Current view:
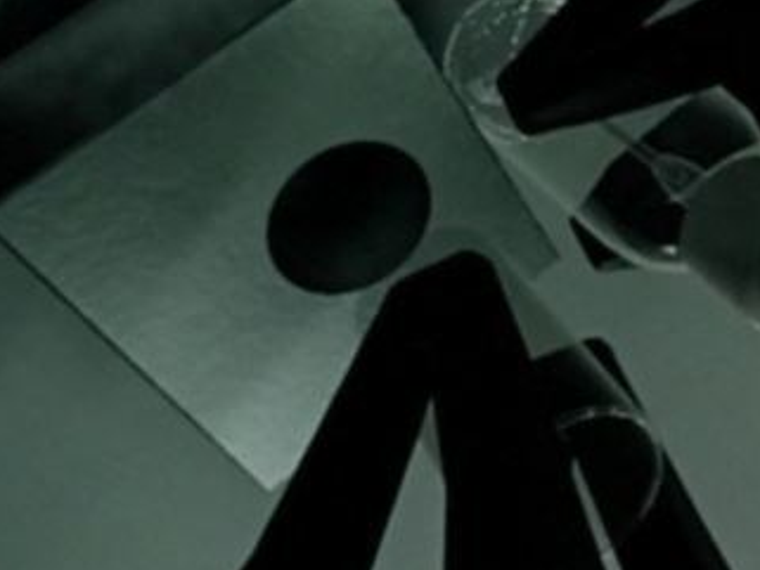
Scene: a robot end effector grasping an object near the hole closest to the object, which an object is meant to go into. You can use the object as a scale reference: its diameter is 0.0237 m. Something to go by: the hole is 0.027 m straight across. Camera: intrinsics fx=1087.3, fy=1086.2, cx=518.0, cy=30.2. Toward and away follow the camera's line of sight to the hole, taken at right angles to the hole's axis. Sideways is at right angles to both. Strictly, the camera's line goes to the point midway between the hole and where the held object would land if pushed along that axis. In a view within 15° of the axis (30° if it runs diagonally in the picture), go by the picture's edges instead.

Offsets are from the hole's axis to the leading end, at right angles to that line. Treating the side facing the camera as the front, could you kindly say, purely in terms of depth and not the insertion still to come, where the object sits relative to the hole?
Behind it

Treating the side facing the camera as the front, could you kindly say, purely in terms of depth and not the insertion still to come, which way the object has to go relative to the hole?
Toward the front

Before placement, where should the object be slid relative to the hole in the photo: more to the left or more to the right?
It should be slid more to the left.

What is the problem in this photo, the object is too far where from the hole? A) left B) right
B
